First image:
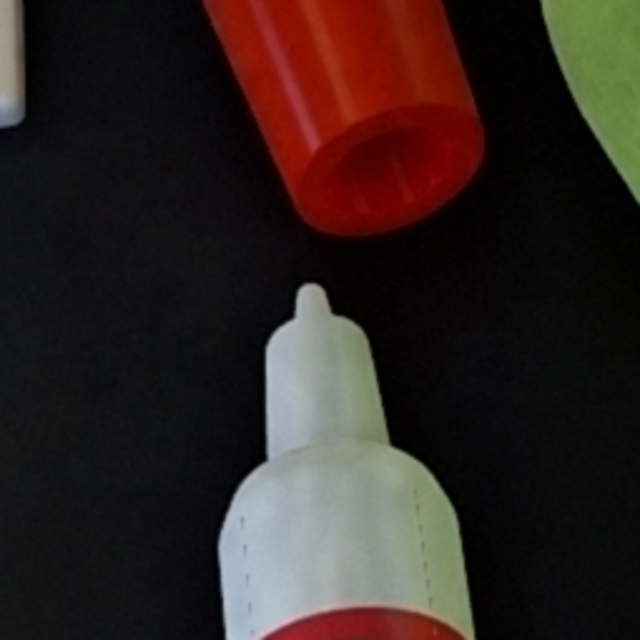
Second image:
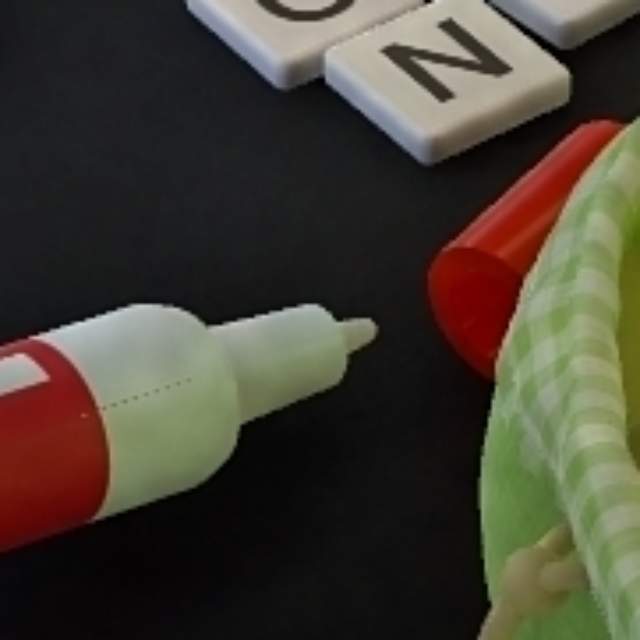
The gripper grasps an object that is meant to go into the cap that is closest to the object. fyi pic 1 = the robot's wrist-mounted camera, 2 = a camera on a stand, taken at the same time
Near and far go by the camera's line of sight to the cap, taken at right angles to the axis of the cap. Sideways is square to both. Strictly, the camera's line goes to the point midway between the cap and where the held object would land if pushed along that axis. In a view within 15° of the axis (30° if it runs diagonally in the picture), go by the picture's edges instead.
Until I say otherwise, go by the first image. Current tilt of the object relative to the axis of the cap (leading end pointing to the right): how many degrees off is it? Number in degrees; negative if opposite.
10

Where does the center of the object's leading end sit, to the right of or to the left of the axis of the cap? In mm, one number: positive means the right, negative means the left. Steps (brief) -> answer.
Leading end at [310, 290], cap at [390, 173]
Gap along the axis ≈ 7.0 mm
Pushed straight in, it lands at [284, 219]
Its miss has a component of 115.9 px to the left
Scale that way ≈ 12.52 px/mm
Offset = 115.9 / 12.52 = 9.3 mm
=> -9.3

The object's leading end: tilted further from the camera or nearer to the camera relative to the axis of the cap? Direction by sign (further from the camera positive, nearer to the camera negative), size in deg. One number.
13

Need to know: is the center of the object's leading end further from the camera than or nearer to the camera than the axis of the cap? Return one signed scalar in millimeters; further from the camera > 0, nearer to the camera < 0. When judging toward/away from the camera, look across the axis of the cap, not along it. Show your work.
The first image: leading end at [310, 290], cap at [390, 173]
The second image: leading end at [371, 328], cap at [493, 319]
Let g be the gap along the axis, d the offset away from the first image's camera, and s the offset to the right in the first image
s ≈ -9.3 mm
In the first image it looks 5.9 mm out along the axis: 0.83 g + 0.56 d + 0.02 s = 5.9
In the second image it looks -6.5 mm across the axis (down is positive): 0.68 d + 0.73 s = -6.5
Solving: g = 7.0 mm, d = 0.4 mm
=> 0.4

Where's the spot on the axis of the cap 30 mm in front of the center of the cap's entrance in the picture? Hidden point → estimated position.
[513, 490]

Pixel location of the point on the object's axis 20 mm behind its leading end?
[332, 486]

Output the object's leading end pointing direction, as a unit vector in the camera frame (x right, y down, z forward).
[-0.10, -0.87, 0.49]

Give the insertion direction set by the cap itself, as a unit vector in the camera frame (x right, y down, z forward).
[-0.31, -0.90, 0.30]

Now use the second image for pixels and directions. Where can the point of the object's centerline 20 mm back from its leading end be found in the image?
[206, 382]

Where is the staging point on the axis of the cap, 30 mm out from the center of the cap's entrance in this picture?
[286, 484]

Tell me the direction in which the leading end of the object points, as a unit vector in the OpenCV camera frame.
[0.82, -0.24, 0.52]

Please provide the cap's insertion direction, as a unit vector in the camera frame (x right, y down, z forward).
[0.69, -0.50, 0.52]

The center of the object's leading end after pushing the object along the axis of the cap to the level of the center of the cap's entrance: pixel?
[418, 291]

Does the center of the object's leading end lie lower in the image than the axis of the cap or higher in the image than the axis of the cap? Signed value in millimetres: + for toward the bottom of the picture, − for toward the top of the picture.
-6.5

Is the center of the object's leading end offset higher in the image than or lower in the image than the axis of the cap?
Higher

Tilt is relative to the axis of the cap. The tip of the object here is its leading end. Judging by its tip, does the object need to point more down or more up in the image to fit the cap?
up

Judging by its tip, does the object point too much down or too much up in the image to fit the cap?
down

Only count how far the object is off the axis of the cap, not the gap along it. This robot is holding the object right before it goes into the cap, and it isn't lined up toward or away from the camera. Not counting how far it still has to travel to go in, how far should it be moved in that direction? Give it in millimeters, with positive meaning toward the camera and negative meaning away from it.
+6.6 mm
